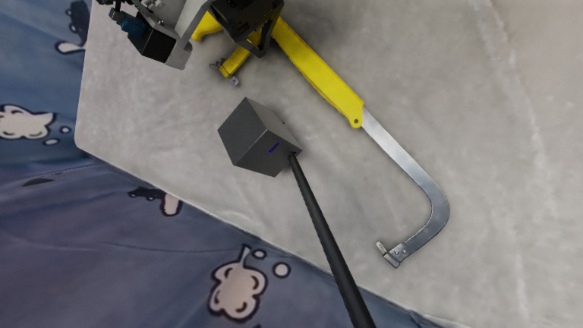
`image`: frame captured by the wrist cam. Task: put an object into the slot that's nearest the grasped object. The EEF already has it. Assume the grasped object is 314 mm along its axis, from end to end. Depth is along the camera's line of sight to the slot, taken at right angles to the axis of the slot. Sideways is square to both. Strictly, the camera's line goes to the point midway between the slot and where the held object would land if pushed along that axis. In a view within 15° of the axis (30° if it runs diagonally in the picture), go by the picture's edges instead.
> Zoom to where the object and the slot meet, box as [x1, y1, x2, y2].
[240, 100, 340, 200]
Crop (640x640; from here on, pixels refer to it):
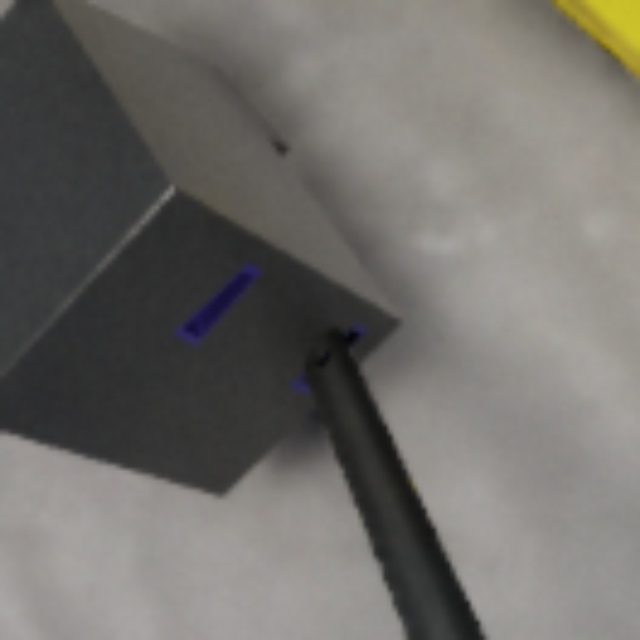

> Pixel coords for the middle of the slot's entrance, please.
(331, 359)

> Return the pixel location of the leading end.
(318, 341)

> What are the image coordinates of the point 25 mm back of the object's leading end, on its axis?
(347, 409)

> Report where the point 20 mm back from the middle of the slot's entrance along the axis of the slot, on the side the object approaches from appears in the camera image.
(383, 436)

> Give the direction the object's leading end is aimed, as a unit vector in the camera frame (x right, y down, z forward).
[-0.20, -0.49, 0.85]

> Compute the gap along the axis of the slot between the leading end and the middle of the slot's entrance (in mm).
1.2

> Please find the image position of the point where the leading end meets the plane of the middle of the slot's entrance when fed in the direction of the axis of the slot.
(315, 336)

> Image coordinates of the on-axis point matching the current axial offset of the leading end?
(334, 363)

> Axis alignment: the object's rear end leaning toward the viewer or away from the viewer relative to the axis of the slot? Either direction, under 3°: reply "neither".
toward

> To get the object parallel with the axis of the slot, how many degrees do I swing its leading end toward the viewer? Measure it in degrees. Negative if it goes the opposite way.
27

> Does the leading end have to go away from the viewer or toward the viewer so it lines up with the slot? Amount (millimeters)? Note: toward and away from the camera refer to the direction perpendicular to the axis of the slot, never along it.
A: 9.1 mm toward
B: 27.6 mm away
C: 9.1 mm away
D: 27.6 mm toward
C

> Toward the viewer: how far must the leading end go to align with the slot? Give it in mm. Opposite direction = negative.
-9.1

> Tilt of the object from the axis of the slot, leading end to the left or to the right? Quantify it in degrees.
5° right
